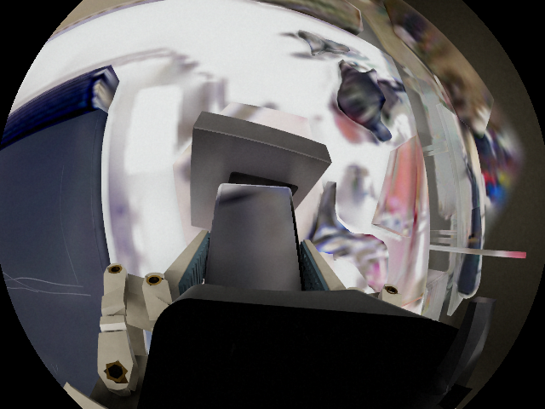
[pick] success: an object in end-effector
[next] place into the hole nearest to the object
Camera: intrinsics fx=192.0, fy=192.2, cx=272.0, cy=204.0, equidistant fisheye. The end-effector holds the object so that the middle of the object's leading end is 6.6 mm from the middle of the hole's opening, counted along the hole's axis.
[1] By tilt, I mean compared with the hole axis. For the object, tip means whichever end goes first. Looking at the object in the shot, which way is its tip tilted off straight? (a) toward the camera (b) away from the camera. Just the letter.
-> b

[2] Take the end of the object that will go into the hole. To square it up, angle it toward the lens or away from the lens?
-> Toward the lens

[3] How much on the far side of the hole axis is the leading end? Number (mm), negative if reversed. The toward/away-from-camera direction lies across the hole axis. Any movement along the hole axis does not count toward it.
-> 0

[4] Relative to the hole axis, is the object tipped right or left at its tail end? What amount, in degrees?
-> Right, 1°

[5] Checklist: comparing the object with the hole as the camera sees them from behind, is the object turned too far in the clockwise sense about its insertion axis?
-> No

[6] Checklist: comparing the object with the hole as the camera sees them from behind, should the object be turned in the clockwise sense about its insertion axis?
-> Yes

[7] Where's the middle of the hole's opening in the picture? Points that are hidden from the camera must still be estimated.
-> [262, 188]

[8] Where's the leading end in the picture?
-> [254, 194]

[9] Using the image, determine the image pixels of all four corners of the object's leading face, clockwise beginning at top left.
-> [220, 182], [290, 186], [284, 205], [221, 202]

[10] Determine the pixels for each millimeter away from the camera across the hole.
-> 0.8

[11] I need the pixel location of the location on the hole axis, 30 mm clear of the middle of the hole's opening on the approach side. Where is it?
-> [261, 221]

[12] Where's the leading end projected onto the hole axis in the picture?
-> [261, 195]

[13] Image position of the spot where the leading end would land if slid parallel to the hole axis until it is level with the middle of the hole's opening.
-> [254, 188]
